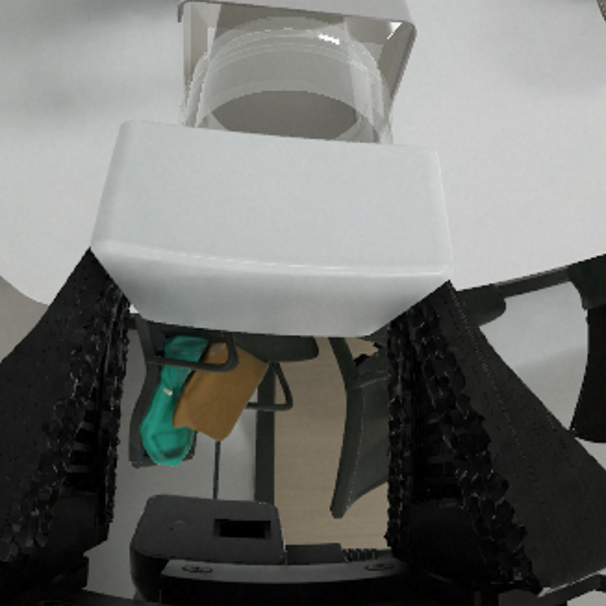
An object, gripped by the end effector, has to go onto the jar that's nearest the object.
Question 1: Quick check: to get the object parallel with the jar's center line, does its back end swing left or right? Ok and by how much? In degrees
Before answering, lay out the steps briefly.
Leading end at [269, 205]
20 mm back along its center line: [264, 291]
If it were straight, that would be at [266, 286]
The difference has a component of 2.1 px left
At about 4.99 px/mm, that's 2.1 / 4.99 = 0.4 mm
Its back end leans asin(0.4 / 20) = 1° that way, so its leading end points right
=> right, 1°

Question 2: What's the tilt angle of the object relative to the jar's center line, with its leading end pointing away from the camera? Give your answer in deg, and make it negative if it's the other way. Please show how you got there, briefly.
If it were straight, the object would be seen about 56° from end-on
It's seen about 66° from end-on
Its back end leans 66 - 56 = 10° away from the camera, so its leading end points towards the camera
=> -10

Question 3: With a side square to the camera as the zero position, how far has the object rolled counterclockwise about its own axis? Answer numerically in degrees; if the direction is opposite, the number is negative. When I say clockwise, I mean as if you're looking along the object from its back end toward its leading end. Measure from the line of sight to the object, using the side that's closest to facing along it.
-3
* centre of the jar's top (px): [286, 159]
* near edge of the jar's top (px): [289, 78]
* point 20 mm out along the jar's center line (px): [285, 230]
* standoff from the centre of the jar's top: 13.5 mm
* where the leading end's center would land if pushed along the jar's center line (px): [271, 159]
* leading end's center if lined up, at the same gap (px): [285, 205]
